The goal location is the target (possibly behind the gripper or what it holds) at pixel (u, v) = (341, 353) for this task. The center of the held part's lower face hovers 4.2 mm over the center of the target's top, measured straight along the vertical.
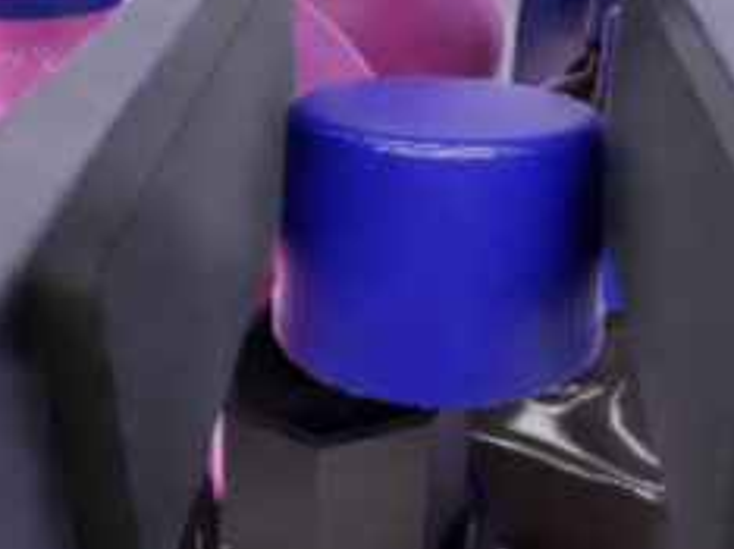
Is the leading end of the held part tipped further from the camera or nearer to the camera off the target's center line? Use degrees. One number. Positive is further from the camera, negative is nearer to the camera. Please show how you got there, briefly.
If it were straight, the held part would be seen about 58° from end-on
It's seen about 64° from end-on
Its upper end leans 64 - 58 = 6° further from the camera, so its leading end points nearer to the camera
Answer: -6
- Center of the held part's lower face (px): (437, 316)
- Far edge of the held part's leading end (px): (431, 253)
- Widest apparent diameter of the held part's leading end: 329 px
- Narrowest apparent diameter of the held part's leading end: 155 px
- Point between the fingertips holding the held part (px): (447, 64)
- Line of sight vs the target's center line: 55°
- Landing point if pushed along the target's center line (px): (435, 358)
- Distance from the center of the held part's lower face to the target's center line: 8.4 mm
